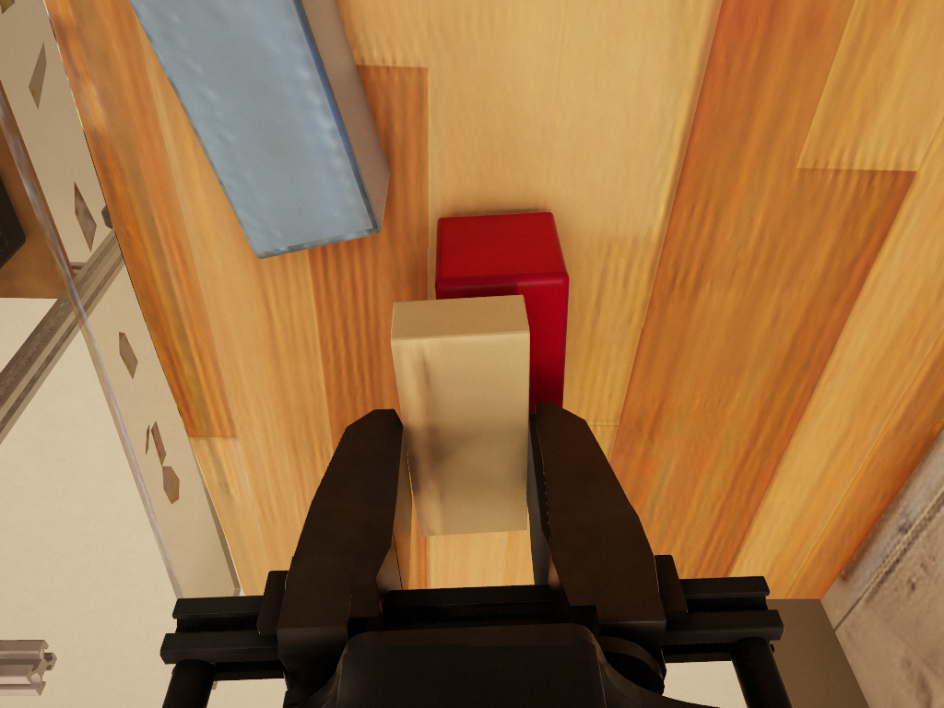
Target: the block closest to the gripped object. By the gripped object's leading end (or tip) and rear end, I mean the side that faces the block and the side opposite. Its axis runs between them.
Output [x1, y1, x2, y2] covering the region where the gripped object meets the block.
[170, 150, 590, 570]
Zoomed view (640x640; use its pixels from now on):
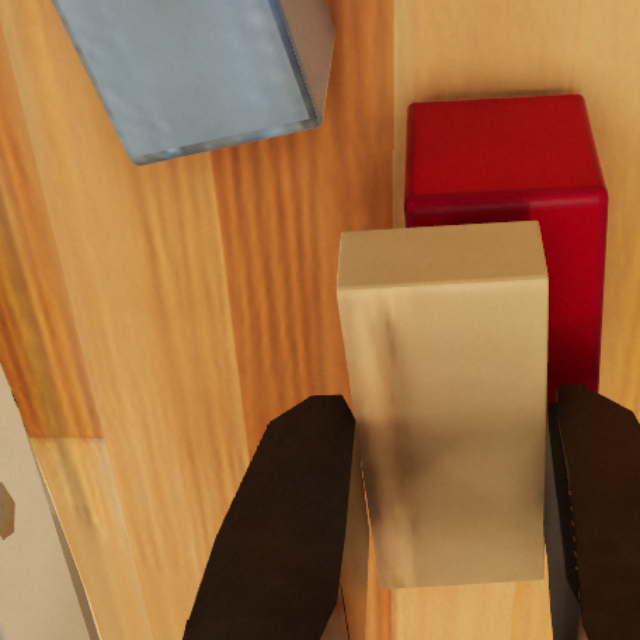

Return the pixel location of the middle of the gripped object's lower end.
(450, 391)

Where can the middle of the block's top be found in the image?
(509, 361)

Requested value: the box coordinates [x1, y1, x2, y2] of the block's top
[400, 193, 612, 495]

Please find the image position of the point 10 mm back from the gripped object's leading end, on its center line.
(452, 441)

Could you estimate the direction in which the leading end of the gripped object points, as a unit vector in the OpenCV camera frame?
[-0.04, -0.63, 0.77]

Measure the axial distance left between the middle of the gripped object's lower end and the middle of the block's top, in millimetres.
10.6

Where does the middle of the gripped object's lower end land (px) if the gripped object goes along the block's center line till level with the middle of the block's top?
(449, 343)

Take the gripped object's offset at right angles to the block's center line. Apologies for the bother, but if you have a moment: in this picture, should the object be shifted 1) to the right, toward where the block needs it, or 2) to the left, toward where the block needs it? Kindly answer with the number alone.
1

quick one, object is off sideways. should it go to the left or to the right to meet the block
to the right

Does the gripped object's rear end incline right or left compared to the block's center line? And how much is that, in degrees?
1 degree right

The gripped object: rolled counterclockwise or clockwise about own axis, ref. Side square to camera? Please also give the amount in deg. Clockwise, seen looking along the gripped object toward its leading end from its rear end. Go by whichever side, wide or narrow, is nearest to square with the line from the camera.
1 degree counterclockwise

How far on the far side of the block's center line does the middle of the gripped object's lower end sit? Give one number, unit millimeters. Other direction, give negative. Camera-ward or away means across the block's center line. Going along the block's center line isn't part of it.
-4.4

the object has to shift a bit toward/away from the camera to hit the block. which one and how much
away, 4.4 mm

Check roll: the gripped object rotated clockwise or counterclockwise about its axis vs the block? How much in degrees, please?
0 degrees

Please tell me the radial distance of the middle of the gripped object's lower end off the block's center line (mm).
10.2
